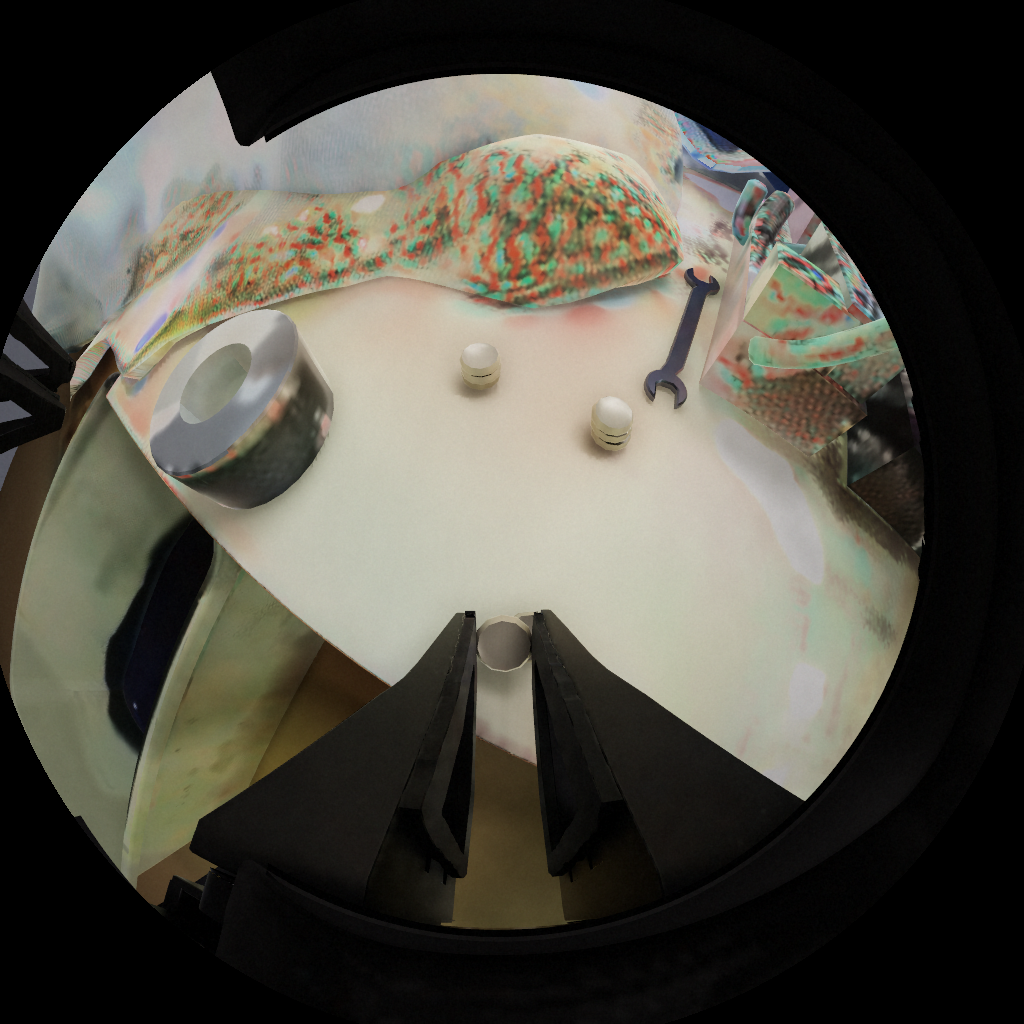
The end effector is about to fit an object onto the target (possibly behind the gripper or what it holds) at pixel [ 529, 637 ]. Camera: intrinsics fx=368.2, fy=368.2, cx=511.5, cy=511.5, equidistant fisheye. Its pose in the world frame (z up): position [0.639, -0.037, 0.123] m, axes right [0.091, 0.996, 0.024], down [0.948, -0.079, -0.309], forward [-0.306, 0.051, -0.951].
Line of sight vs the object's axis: 17°
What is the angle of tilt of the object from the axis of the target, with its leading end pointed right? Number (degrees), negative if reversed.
-1
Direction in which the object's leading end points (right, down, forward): [-0.04, 0.05, 1.00]
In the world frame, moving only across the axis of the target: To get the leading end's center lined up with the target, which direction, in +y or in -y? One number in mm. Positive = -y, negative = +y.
-7.9
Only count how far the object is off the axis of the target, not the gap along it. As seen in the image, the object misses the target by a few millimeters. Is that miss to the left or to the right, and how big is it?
To the left, 7.9 mm
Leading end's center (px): x=503, y=641
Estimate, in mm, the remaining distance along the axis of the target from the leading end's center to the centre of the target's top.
Can't tell exactly when looking along the axis: roughly 6 to 18 mm. A side view would settle it.
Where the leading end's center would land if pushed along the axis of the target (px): x=503, y=640
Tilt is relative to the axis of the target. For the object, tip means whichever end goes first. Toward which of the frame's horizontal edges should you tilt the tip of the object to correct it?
Toward the bottom edge
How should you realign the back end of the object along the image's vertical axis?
Tilt it up
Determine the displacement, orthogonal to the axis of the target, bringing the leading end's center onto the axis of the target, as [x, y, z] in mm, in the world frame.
[0.0, 7.9, 0.0]
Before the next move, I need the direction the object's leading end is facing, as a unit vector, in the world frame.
[-0.26, 0.01, -0.96]
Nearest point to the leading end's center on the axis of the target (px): x=532, y=638
